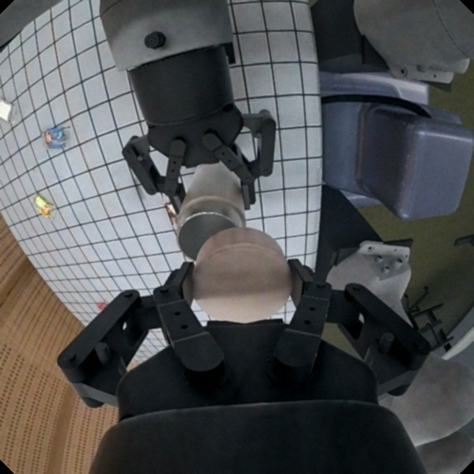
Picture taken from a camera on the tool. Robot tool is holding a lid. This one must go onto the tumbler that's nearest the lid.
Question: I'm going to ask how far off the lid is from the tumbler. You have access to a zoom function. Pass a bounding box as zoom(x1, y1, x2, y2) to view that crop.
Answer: zoom(120, 100, 340, 320)
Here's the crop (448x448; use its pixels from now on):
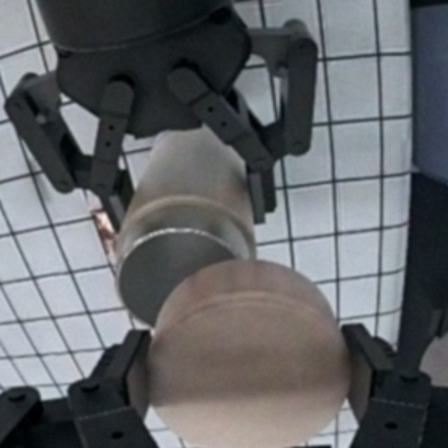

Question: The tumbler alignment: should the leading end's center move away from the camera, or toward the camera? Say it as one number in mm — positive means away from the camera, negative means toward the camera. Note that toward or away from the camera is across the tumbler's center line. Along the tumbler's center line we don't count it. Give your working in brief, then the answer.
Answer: Leading end at [246, 342], tumbler at [182, 288]
Gap along the axis ≈ 33.1 mm
Pushed straight on, it lands at [243, 285]
Its miss has a component of 4.7 px toward the camera
Scale that way ≈ 1.96 px/mm
Offset = 4.7 / 1.96 = 2.4 mm
Answer: 2.4

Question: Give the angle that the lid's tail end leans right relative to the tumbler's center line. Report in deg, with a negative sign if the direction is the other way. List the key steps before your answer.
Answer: Leading end at [246, 342]
20 mm back along its center line: [248, 377]
If it were straight, that would be at [249, 386]
The difference has a component of 1.5 px left
At about 3.17 px/mm, that's 1.5 / 3.17 = 0.5 mm
Its tail end leans asin(0.5 / 20) = 1° that way, so its leading end points right
Answer: -1

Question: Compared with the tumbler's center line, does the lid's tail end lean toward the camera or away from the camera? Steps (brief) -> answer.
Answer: Leading end at [246, 342]
20 mm back along its center line: [248, 377]
If it were straight, that would be at [249, 386]
The difference has a component of 8.2 px toward the camera
At about 2.07 px/mm, that's 8.2 / 2.07 = 4.0 mm
Its tail end leans asin(4.0 / 20) = 12° that way, so its leading end points away from the camera
Answer: toward
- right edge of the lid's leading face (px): [335, 344]
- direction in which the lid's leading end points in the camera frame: [-0.01, -0.42, 0.91]
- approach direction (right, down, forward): [-0.03, -0.59, 0.80]
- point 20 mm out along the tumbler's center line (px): [178, 321]
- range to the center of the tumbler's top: 18.6 cm
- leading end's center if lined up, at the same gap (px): [176, 345]
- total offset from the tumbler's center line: 24.7 mm
